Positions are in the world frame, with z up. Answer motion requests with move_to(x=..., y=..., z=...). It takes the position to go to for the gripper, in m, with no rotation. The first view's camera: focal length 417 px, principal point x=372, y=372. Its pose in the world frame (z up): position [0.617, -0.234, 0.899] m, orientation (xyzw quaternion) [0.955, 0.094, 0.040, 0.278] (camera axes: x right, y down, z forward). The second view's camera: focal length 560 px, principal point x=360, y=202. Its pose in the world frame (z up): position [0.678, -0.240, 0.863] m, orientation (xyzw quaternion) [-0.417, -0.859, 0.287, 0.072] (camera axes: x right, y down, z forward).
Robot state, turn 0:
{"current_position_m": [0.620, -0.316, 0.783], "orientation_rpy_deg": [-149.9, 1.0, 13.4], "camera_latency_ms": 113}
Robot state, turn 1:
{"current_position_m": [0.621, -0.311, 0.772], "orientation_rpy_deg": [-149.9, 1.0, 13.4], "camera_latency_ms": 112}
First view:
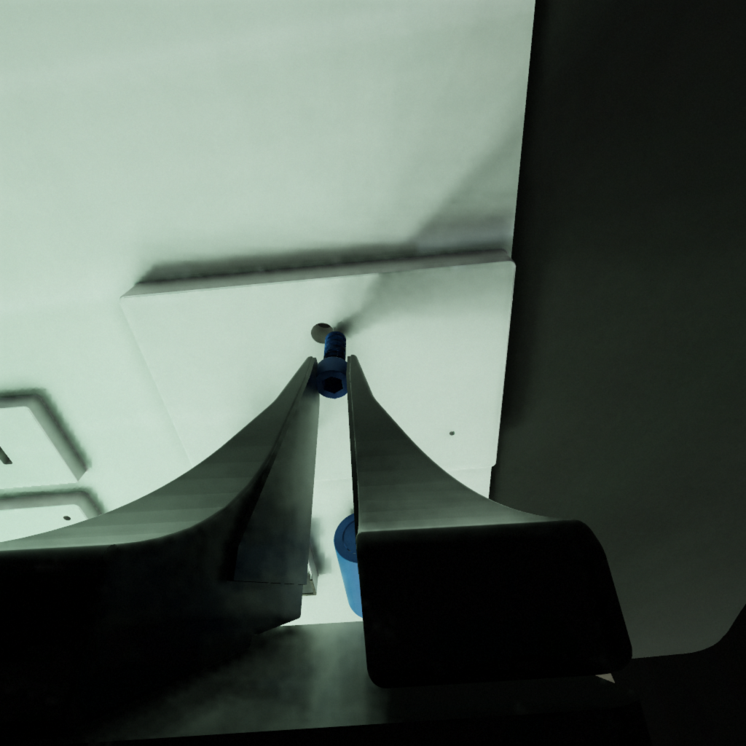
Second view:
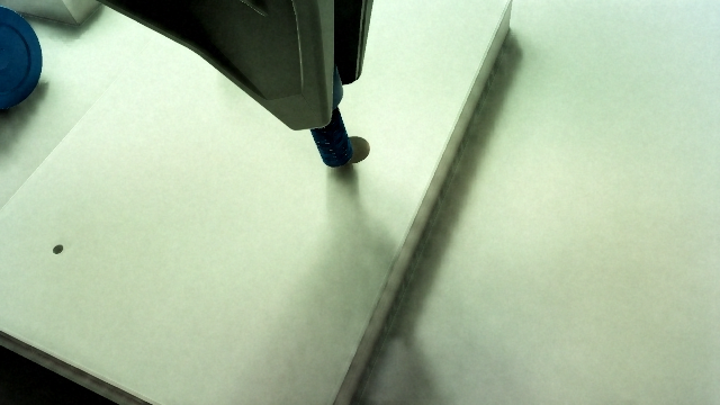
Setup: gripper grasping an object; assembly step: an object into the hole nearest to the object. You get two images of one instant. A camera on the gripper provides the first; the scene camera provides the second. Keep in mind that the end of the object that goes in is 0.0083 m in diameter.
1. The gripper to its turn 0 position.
move_to(x=0.620, y=-0.316, z=0.783)
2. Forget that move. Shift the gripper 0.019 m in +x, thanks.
move_to(x=0.640, y=-0.311, z=0.772)
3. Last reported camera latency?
112 ms
